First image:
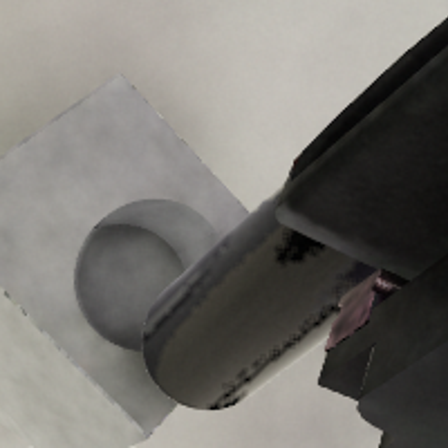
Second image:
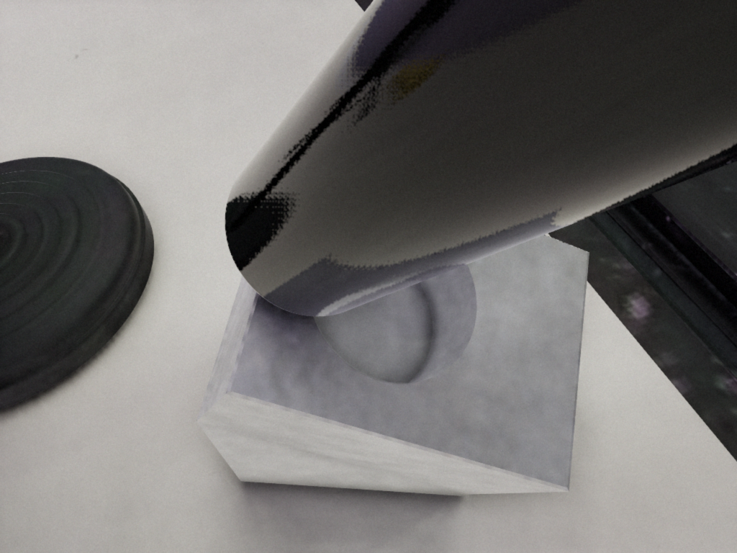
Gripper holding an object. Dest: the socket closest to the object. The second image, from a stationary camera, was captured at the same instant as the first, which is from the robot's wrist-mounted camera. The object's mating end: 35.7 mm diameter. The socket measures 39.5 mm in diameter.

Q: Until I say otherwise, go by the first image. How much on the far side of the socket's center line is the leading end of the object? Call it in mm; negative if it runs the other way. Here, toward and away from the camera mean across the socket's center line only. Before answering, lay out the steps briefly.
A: The first image: leading end at (209, 341), socket at (155, 272)
The second image: leading end at (309, 231), socket at (396, 291)
Let g be the gap along the axis, d the offset away from the first image's camera, and s the offset downward in the first image
s ≈ 22.7 mm
In the first image it looks 2.8 mm out along the axis: 0.46 g + 0.89 d - 0.07 s = 2.8
In the second image it looks -6.9 mm out along the axis: 0.48 g - 0.82 d - 0.31 s = -6.9
Solving: g = 4.6 mm, d = 2.5 mm
Final answer: 2.5

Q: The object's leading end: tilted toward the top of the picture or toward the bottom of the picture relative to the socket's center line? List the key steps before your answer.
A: Leading end at (209, 341)
30 mm back along its center line: (265, 294)
If it were straight, that would be at (268, 311)
The difference has a component of 15.5 px toward the top of the picture
At about 4.08 px/mm, that's 15.5 / 4.08 = 3.8 mm
Its tail end leans asin(3.8 / 30) = 7° that way, so its leading end points toward the bottom of the picture
Final answer: Down

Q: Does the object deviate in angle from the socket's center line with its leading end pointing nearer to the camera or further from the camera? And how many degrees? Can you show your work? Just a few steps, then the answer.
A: If it were straight, the object would be seen about 28° from end-on
It's seen about 31° from end-on
Its tail end leans 31 - 28 = 3° further from the camera, so its leading end points nearer to the camera
Final answer: 3 degrees nearer
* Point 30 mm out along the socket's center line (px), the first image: (210, 238)
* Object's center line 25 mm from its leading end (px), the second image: (361, 193)
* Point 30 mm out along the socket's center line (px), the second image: (462, 243)
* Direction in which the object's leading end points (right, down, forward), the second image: [-0.43, 0.20, 0.88]
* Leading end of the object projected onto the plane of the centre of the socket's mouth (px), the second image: (303, 239)
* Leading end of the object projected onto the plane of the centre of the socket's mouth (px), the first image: (200, 345)

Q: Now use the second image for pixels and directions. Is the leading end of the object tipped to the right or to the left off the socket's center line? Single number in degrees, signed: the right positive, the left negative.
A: -5

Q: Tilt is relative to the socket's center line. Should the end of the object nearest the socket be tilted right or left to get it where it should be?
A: right
